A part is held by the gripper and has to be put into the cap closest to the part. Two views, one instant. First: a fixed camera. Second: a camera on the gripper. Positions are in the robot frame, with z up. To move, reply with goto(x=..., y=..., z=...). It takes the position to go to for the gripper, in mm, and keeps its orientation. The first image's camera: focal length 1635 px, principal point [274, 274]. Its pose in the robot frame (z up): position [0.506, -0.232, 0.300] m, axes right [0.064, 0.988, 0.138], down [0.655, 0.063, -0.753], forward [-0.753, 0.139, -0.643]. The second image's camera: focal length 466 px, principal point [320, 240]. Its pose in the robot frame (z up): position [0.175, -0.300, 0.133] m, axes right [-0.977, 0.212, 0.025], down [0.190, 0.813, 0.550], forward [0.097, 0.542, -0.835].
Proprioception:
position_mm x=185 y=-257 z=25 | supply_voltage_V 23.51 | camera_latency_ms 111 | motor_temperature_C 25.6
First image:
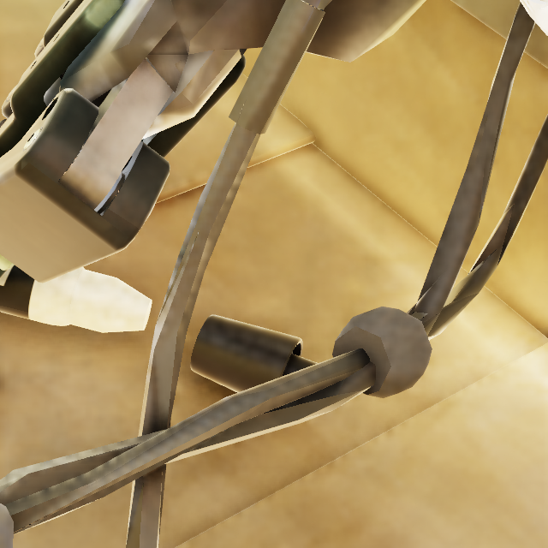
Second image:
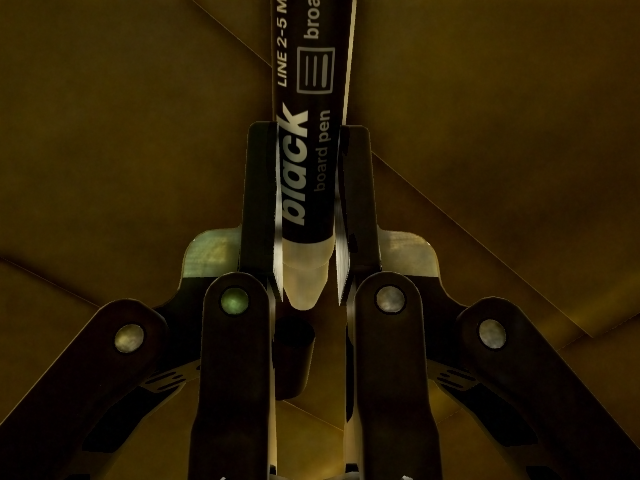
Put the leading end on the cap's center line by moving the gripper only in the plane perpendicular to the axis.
goto(x=185, y=-257, z=23)
